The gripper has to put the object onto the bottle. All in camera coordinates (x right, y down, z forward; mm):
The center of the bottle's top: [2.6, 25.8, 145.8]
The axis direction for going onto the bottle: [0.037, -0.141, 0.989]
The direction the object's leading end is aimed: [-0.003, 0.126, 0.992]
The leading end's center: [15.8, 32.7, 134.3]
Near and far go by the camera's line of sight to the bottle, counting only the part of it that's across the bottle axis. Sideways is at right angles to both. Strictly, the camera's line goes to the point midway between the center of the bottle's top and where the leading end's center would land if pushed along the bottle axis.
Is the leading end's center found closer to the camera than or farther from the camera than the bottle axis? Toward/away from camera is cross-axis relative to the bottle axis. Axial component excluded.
Farther
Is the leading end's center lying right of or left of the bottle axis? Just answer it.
Right
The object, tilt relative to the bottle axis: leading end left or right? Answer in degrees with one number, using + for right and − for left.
-3.5
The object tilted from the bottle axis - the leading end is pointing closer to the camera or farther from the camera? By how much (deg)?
Farther, 15.2°
